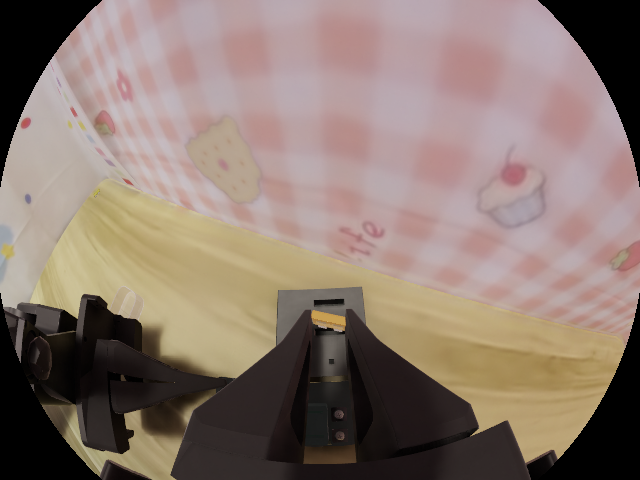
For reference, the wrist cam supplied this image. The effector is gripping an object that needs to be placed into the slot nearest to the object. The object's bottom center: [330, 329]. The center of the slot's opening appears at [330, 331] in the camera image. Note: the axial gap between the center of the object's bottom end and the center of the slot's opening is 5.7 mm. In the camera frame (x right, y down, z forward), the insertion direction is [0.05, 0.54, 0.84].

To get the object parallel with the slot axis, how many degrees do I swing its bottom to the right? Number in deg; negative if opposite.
-1

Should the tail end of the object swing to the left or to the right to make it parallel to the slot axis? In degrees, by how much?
Right, 1°

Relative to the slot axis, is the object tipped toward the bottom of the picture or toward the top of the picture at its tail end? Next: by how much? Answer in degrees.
Up, 9°

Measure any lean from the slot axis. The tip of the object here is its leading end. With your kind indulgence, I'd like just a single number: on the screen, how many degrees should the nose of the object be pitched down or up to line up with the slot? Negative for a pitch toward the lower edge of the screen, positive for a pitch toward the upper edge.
+9°

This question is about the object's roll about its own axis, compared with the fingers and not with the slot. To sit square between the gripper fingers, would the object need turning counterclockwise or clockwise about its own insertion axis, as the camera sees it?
Counterclockwise

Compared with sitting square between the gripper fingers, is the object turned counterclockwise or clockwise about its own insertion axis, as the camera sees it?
Clockwise

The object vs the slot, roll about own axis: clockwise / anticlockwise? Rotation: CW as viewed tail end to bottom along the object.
Clockwise

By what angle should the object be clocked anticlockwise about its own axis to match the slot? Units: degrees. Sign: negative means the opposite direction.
16
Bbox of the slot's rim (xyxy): [314, 327, 346, 335]
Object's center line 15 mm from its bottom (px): [329, 319]
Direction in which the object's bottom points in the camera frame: [0.07, 0.66, 0.75]
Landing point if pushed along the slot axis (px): [330, 330]
